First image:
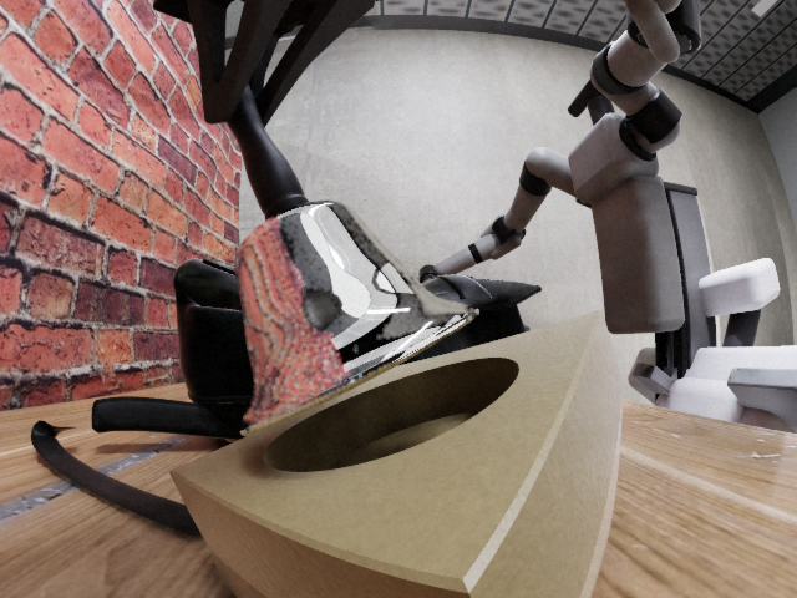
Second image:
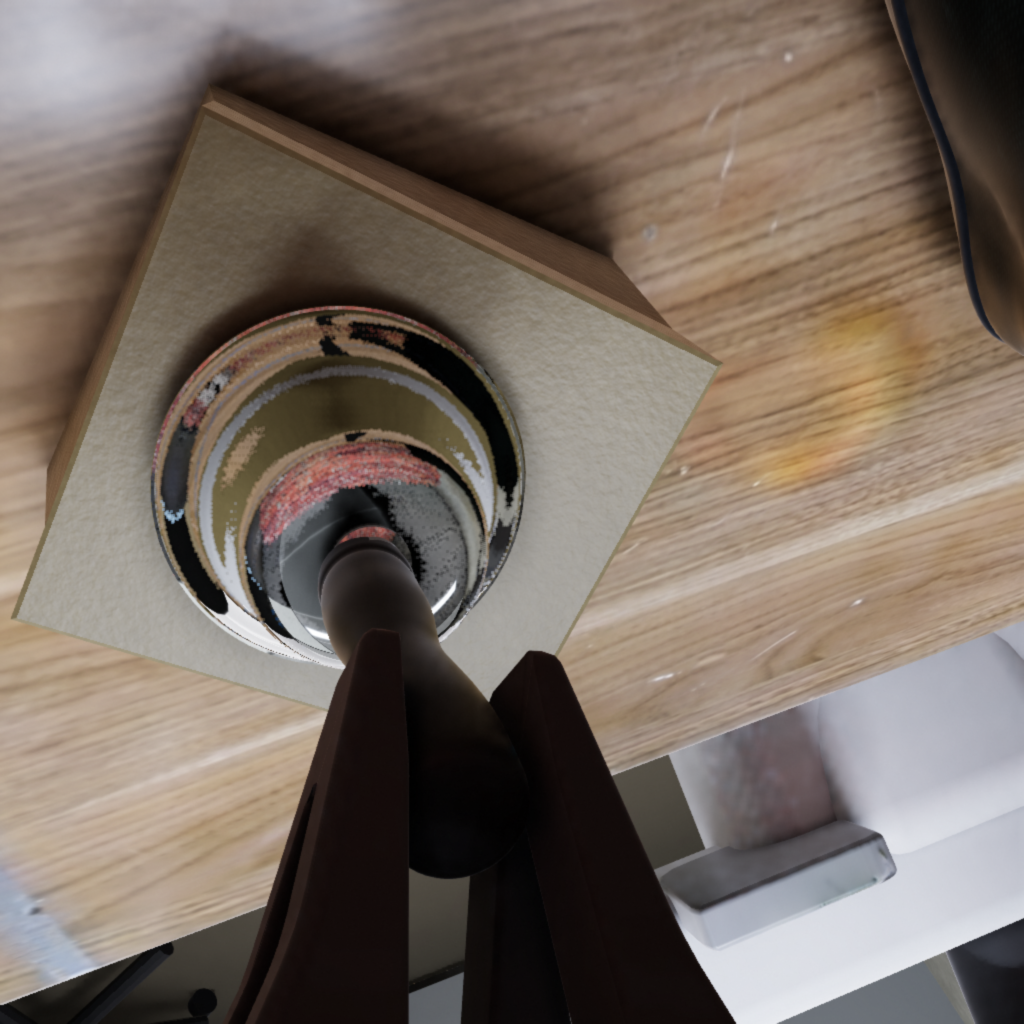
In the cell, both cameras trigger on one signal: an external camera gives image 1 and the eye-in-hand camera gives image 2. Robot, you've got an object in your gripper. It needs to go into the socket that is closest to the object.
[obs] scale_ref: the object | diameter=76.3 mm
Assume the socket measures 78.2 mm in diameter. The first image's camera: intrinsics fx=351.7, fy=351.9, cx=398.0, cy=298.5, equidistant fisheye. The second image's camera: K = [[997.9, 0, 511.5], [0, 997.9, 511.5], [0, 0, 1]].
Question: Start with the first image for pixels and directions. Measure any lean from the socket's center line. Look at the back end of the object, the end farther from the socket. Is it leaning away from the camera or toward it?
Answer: Away

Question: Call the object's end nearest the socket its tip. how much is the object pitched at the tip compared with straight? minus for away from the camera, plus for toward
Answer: +4.8°
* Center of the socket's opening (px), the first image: [388, 406]
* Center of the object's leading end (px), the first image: [362, 377]
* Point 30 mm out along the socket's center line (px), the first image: [353, 310]
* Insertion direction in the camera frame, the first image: [0.34, 0.94, -0.05]
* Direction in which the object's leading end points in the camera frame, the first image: [0.47, 0.88, -0.11]
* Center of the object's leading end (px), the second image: [345, 491]
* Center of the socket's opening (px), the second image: [351, 488]
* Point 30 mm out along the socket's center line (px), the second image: [360, 546]
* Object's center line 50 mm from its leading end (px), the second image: [369, 564]
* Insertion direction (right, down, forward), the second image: [-0.20, -0.40, 0.90]
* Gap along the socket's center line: 10.8 mm
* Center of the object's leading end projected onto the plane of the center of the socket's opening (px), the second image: [342, 472]
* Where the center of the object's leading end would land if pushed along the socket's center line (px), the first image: [375, 411]

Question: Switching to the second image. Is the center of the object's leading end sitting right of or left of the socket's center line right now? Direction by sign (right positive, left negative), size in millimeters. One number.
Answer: -1.4
